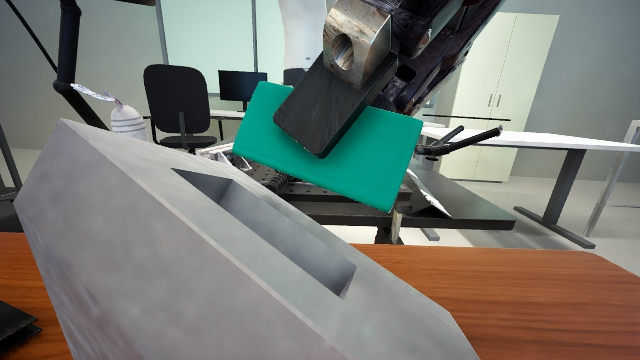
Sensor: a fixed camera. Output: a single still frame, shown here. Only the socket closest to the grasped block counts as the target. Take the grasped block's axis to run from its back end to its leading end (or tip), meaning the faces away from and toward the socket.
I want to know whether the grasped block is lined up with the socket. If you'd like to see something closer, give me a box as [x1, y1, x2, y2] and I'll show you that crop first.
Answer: [70, 0, 430, 360]
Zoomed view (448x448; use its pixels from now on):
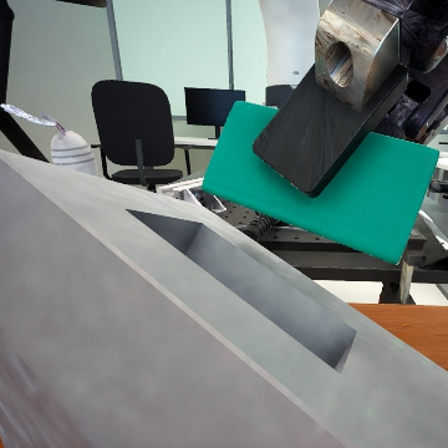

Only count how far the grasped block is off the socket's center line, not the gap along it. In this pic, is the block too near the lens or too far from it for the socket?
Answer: Too far

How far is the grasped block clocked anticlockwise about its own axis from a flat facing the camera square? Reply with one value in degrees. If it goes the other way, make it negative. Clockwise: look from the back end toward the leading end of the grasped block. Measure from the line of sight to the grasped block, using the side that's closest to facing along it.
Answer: -19

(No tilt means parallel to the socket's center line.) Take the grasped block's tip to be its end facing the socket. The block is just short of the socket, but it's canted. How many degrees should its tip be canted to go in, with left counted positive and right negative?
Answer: +10°

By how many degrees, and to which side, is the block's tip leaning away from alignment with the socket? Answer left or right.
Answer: 10 degrees, right

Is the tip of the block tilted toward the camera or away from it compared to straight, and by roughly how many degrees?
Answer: Toward the camera, 3°

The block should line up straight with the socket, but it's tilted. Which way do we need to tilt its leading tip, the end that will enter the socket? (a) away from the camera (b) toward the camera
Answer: a

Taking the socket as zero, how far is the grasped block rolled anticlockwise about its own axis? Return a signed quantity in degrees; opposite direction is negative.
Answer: -2
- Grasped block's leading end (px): (302, 228)
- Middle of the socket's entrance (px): (249, 275)
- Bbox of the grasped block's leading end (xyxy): [196, 188, 398, 266]
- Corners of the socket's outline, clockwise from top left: (121, 207), (202, 222), (357, 331), (340, 374)
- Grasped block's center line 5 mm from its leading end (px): (308, 213)
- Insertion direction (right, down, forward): [-0.51, 0.86, 0.03]
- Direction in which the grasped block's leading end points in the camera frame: [-0.35, 0.93, -0.01]
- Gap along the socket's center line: 17.1 mm
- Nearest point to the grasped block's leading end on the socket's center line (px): (282, 220)
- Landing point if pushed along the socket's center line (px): (273, 276)
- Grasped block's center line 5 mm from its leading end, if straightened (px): (310, 214)
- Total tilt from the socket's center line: 11°
